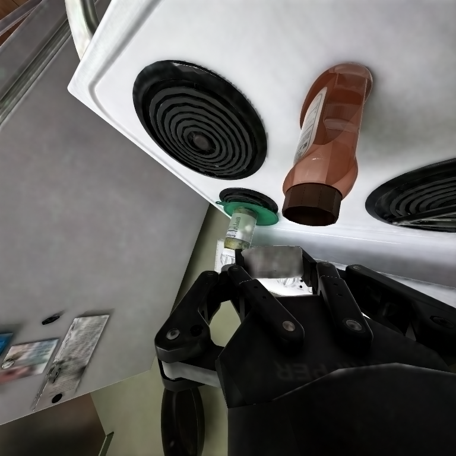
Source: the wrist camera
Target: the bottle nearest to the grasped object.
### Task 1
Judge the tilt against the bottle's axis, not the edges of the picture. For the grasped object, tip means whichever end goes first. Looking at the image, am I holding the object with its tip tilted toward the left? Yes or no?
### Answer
Yes
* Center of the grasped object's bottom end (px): (270, 251)
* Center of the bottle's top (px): (307, 217)
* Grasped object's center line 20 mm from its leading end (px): (272, 273)
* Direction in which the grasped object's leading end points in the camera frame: [-0.02, -0.95, 0.31]
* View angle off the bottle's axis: 67 degrees
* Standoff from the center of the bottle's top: 40.8 mm
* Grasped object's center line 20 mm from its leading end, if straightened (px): (264, 272)
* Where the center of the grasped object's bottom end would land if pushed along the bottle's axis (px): (280, 211)
